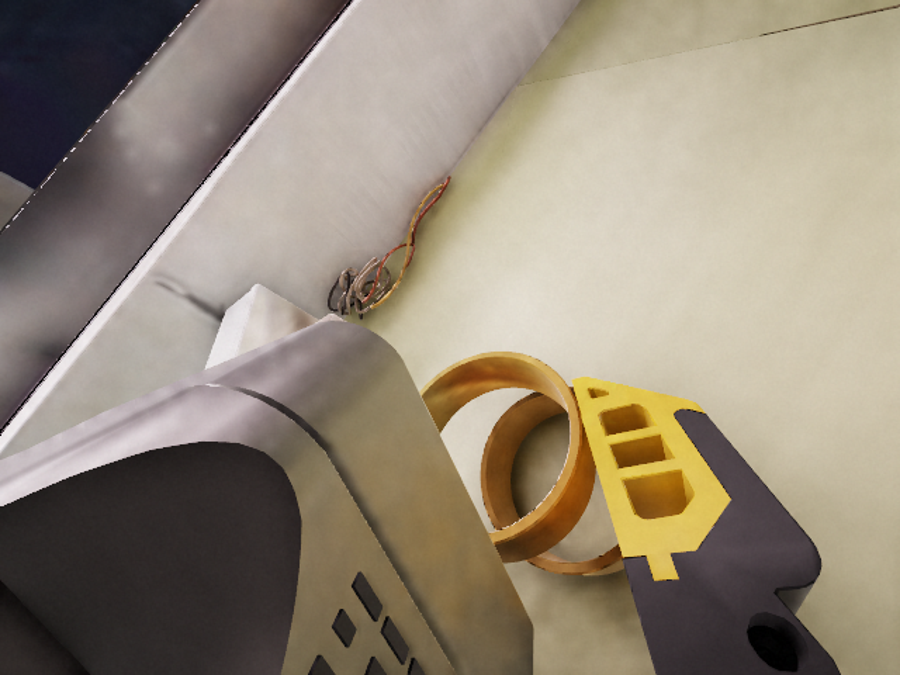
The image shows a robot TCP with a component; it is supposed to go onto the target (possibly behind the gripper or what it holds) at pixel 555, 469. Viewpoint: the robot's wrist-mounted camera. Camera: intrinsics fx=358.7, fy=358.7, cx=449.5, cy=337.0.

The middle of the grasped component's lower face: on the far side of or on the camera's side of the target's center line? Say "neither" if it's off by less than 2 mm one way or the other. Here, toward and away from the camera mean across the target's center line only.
Far side
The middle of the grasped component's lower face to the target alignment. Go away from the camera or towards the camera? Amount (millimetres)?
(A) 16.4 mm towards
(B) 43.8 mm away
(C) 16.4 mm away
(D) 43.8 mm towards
A
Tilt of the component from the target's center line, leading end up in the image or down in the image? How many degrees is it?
11° down
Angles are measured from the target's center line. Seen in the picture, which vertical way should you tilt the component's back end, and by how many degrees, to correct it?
Down, 11°
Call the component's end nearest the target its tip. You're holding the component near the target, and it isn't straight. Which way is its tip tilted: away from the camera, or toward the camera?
away
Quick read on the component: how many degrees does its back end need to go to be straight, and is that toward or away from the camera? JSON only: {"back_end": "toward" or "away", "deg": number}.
{"back_end": "away", "deg": 2}
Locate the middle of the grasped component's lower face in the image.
(501, 459)
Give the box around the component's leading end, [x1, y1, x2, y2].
[423, 381, 596, 562]
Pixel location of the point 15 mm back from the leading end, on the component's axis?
(485, 442)
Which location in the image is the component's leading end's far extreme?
(439, 425)
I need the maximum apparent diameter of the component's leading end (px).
186
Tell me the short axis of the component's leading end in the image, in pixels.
168
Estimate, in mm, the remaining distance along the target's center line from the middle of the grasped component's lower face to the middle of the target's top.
10.5 mm
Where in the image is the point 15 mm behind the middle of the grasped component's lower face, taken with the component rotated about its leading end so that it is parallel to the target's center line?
(480, 449)
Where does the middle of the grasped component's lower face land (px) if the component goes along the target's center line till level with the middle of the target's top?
(513, 464)
